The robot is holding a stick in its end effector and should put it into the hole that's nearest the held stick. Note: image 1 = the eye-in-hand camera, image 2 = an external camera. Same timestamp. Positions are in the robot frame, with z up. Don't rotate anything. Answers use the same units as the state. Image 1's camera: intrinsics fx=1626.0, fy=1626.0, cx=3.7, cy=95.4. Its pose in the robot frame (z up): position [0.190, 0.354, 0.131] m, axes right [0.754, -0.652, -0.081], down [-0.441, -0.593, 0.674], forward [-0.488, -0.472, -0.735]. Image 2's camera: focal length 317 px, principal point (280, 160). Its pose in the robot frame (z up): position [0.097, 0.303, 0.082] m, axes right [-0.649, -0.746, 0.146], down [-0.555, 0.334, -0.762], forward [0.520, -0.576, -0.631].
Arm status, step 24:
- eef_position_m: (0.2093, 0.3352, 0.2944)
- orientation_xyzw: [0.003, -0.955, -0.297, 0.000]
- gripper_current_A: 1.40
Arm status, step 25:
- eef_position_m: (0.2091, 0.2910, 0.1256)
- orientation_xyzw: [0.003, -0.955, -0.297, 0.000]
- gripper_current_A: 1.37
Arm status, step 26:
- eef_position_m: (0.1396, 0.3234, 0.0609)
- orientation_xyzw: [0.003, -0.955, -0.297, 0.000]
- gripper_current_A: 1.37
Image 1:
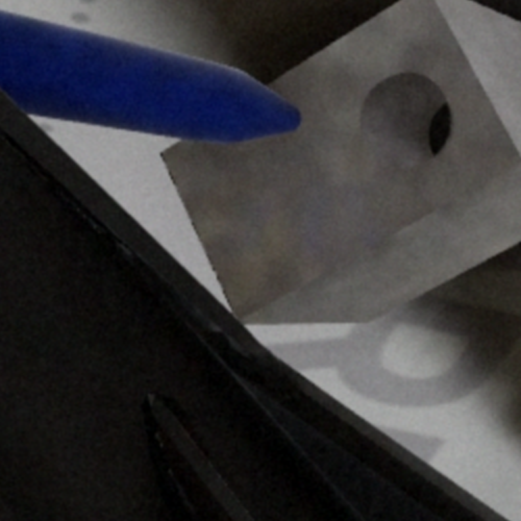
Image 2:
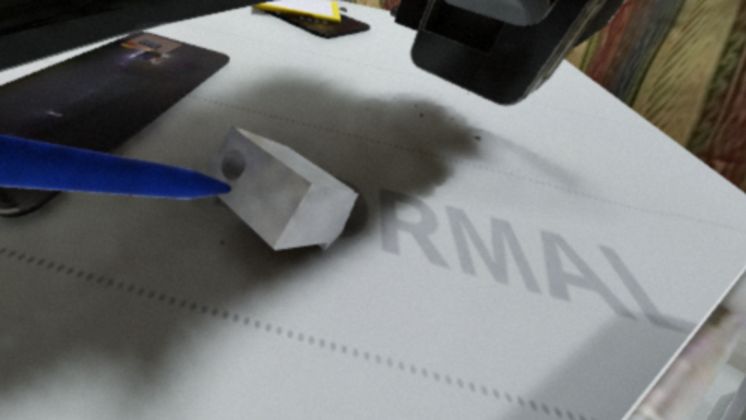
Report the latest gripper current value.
1.37 A

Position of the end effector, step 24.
(0.2093, 0.3352, 0.2944)

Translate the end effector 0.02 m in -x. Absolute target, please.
(0.1196, 0.3234, 0.0609)
